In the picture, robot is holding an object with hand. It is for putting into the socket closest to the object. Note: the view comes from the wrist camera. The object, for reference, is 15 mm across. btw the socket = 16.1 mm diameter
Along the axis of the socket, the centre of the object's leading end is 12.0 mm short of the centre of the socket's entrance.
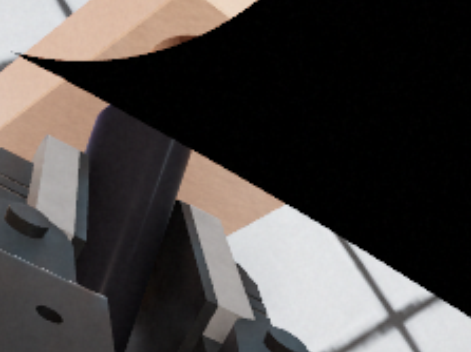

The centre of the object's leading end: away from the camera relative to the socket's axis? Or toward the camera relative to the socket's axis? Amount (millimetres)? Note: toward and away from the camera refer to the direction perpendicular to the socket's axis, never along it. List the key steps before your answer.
Leading end at (144, 133), socket at (197, 73)
Gap along the axis ≈ 12.0 mm
Pushed straight in, it lands at (160, 76)
Its miss has a component of 12.8 px away from the camera
Scale that way ≈ 4.39 px/mm
Offset = 12.8 / 4.39 = 2.9 mm
So: 2.9 mm away

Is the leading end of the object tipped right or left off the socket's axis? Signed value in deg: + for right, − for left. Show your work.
Leading end at (144, 133)
20 mm back along its center line: (105, 246)
If it were straight, that would be at (113, 242)
The difference has a component of 6.7 px left
At about 7.28 px/mm, that's 6.7 / 7.28 = 0.9 mm
Its back end leans asin(0.9 / 20) = 3° that way, so its leading end points right
So: 3

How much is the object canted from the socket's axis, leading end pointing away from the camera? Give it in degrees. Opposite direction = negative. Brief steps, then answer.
Leading end at (144, 133)
20 mm back along its center line: (105, 246)
If it were straight, that would be at (113, 242)
The difference has a component of 7.0 px away from the camera
At about 4.21 px/mm, that's 7.0 / 4.21 = 1.7 mm
Its back end leans asin(1.7 / 20) = 5° that way, so its leading end points toward the camera
So: -5
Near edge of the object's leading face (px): (151, 104)
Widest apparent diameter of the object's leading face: 101 px
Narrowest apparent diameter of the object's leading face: 58 px
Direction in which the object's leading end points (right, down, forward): [0.27, -0.69, 0.67]
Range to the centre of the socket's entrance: 18.5 cm
